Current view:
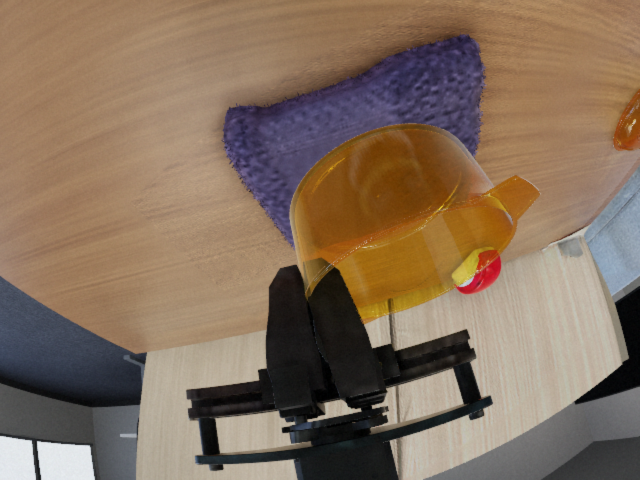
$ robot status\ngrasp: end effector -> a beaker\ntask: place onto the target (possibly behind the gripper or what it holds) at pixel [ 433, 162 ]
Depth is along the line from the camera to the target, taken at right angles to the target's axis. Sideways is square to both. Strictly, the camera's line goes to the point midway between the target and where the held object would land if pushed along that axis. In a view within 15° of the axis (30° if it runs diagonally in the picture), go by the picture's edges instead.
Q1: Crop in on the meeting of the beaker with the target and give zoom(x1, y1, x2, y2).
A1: zoom(210, 40, 530, 360)
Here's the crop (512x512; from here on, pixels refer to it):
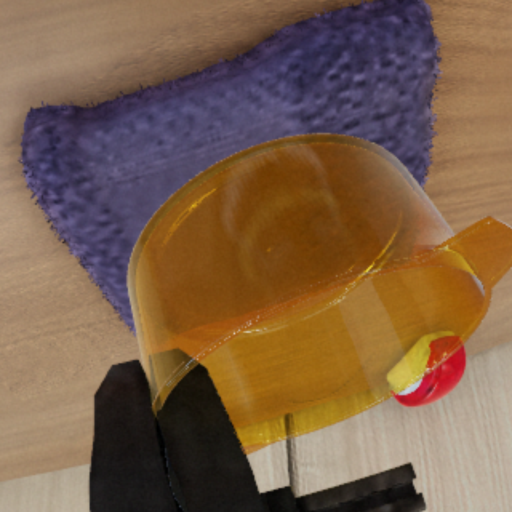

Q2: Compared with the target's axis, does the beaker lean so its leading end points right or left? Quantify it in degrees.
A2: Right, 1 degree

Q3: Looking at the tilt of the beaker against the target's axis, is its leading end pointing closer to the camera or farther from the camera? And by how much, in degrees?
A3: Closer, 1 degree

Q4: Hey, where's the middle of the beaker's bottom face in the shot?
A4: [275, 249]

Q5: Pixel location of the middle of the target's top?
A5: [357, 195]

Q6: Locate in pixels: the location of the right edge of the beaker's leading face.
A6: [405, 179]

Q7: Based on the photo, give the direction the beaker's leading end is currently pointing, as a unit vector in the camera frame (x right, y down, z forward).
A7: [-0.24, -0.83, 0.51]

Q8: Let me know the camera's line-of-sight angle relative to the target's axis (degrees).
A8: 54 degrees

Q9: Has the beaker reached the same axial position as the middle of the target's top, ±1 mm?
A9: No

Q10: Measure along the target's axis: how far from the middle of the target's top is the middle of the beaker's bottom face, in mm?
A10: 7.3 mm

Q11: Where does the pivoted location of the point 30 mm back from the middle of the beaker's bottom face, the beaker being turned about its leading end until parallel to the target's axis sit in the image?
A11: [318, 344]

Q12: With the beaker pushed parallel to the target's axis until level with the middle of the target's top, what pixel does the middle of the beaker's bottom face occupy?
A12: [266, 229]
